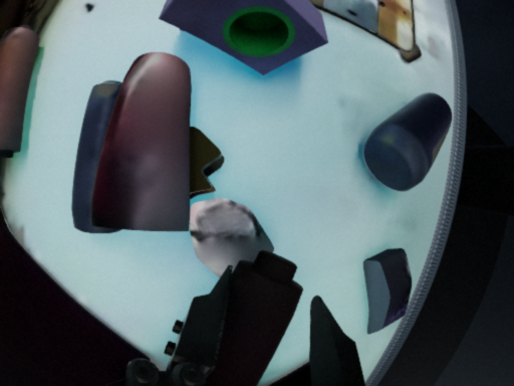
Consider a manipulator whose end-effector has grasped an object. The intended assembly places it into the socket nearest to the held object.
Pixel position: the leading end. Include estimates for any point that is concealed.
(279, 257)
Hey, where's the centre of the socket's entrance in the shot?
(258, 33)
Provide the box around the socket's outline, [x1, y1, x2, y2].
[228, 11, 288, 52]
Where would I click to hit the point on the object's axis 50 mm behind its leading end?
(236, 346)
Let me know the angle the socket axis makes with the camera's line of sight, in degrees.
42°
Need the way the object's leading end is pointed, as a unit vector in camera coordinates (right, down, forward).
[0.40, -0.91, 0.10]
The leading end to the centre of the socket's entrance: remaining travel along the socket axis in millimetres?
127.3 mm
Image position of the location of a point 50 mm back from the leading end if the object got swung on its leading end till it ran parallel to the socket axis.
(276, 356)
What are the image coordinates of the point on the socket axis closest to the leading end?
(254, 257)
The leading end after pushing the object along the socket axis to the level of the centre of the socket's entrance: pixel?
(276, 37)
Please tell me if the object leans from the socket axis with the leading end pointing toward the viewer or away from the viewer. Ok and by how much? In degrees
Toward, 3°
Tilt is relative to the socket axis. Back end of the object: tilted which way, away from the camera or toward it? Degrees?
Away from the camera, 3°
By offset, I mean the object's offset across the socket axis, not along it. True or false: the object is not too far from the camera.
False
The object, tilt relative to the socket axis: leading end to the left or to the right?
Right
